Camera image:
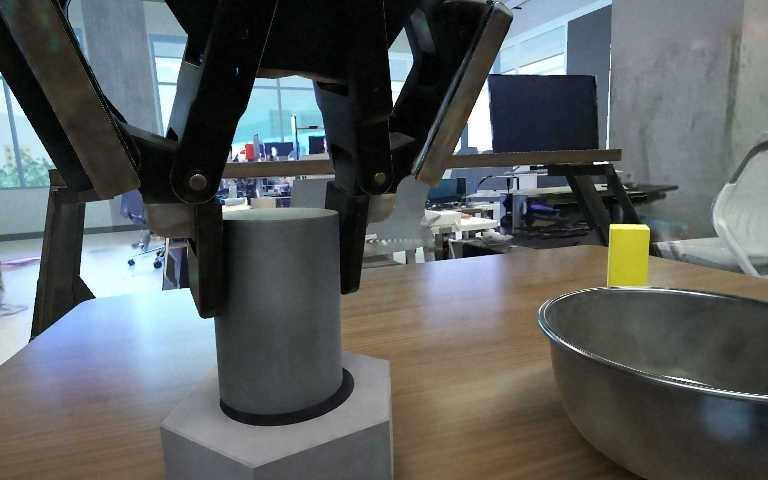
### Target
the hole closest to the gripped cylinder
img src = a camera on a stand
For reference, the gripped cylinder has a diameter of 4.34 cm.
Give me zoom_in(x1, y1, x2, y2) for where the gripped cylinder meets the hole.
zoom_in(90, 90, 480, 480)
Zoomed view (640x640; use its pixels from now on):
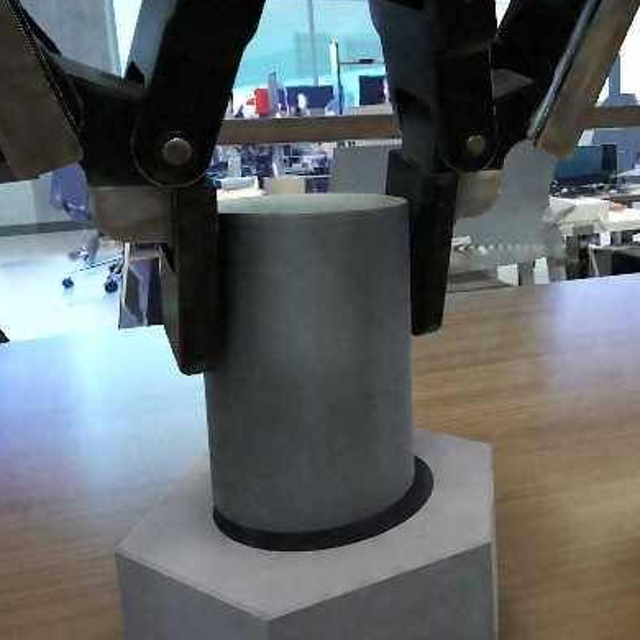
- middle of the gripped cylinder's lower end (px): [316, 479]
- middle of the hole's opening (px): [326, 489]
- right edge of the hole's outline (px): [432, 472]
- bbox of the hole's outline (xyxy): [212, 443, 433, 551]
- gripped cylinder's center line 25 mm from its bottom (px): [311, 372]
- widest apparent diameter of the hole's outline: 223 px
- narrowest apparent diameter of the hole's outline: 103 px
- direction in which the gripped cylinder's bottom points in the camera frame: [0.01, 0.99, 0.16]
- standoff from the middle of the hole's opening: 2 mm
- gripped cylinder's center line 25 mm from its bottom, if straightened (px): [307, 372]
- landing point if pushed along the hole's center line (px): [317, 487]
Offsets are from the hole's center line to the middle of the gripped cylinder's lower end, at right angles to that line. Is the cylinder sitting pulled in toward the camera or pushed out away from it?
Pushed out away from the camera, 2 mm.
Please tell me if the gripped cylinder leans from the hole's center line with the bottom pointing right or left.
left
